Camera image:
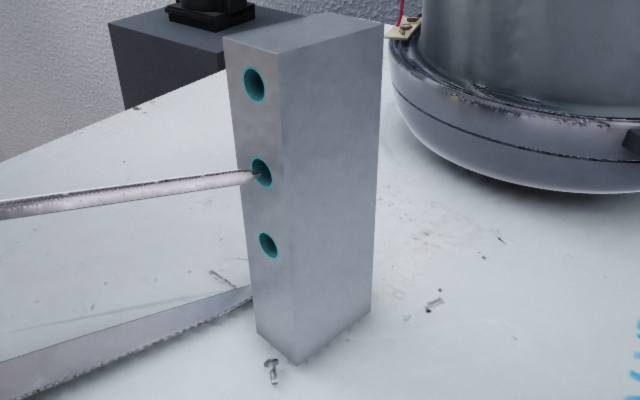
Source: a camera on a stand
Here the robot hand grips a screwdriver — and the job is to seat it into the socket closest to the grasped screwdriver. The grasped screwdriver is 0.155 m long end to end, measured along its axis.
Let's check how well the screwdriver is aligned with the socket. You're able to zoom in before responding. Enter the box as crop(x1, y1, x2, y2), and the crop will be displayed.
crop(180, 100, 330, 250)
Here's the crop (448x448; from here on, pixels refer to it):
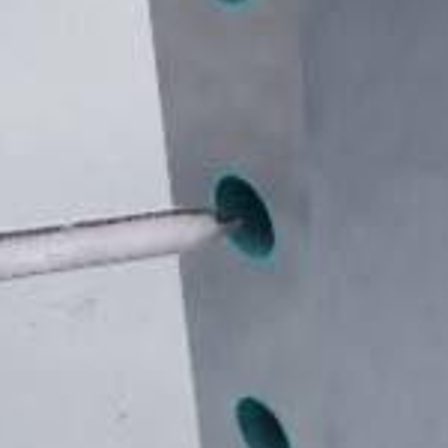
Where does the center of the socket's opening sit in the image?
(244, 218)
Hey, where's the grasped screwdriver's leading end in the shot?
(238, 221)
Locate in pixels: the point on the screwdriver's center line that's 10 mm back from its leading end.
(141, 234)
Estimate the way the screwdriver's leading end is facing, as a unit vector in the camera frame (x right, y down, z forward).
[0.79, -0.14, 0.60]
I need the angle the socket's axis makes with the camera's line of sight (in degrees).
59°
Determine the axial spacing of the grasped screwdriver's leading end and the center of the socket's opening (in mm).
2.1 mm
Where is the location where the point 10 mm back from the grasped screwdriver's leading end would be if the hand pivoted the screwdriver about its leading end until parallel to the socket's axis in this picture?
(149, 261)
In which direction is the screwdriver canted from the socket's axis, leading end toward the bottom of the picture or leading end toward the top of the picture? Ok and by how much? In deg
Down, 14°
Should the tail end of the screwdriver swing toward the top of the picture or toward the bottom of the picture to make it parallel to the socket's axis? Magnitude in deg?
Down, 14°
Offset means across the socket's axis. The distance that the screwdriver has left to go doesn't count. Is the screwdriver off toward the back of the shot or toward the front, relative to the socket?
Toward the front
